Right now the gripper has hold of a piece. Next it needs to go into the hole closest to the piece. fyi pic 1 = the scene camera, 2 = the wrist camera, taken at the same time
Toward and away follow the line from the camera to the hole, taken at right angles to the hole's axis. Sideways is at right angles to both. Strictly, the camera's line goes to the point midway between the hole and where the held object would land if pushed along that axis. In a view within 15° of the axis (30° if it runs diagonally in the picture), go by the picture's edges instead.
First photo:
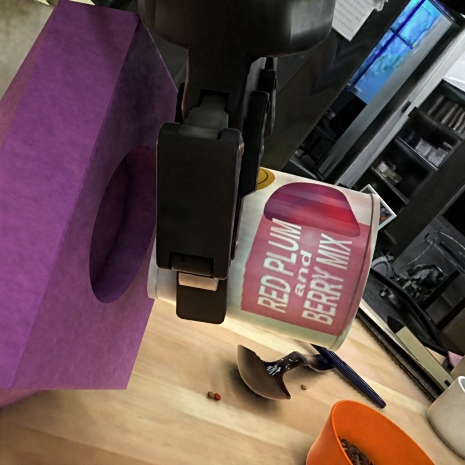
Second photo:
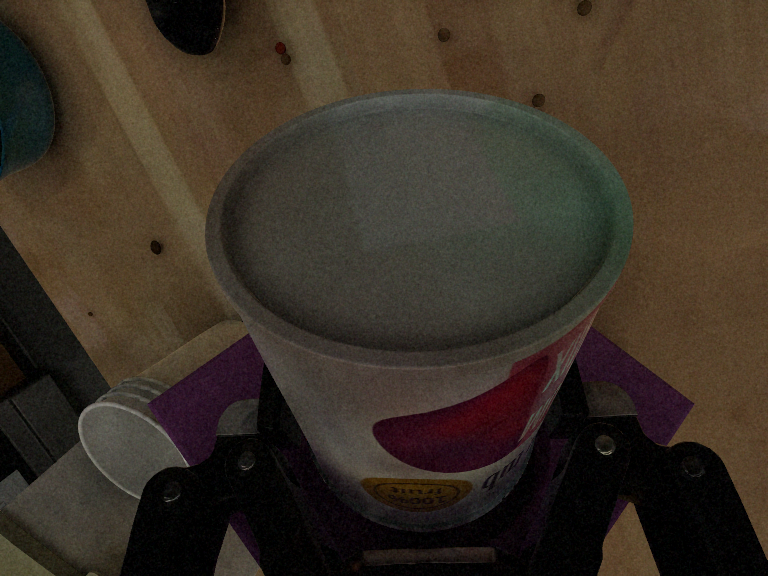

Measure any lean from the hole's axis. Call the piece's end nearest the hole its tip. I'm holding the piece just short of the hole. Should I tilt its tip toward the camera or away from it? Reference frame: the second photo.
Away from the camera.
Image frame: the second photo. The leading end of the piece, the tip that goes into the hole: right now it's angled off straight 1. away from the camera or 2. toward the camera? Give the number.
2
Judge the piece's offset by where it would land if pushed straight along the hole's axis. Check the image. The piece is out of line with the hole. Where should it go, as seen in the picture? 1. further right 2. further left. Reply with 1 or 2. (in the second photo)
1
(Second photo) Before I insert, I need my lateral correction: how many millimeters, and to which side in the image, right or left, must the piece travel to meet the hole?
11.3 mm, right
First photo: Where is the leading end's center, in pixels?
[171, 221]
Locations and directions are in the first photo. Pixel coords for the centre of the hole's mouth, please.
[128, 225]
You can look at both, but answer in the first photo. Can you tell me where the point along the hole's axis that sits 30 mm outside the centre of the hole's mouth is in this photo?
[187, 240]
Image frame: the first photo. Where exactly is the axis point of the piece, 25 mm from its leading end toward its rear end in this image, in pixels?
[220, 235]
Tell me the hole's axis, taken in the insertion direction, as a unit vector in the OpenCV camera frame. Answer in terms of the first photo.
[-0.95, -0.24, 0.20]
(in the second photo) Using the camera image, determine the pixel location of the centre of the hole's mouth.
[445, 427]
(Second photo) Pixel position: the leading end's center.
[417, 408]
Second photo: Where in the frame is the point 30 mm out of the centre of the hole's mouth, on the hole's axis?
[461, 396]
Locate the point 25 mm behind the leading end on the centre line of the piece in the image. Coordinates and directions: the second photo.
[417, 371]
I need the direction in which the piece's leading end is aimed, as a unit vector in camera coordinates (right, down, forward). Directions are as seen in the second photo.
[0.07, 0.64, 0.76]
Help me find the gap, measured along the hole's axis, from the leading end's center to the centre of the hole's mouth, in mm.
16.9
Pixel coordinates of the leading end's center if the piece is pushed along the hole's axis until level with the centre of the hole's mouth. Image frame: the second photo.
[412, 425]
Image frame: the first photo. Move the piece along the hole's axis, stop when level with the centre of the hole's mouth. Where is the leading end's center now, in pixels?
[139, 213]
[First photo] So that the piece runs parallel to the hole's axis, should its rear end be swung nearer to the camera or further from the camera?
Nearer
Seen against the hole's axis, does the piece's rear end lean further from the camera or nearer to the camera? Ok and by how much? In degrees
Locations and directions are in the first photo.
9° further
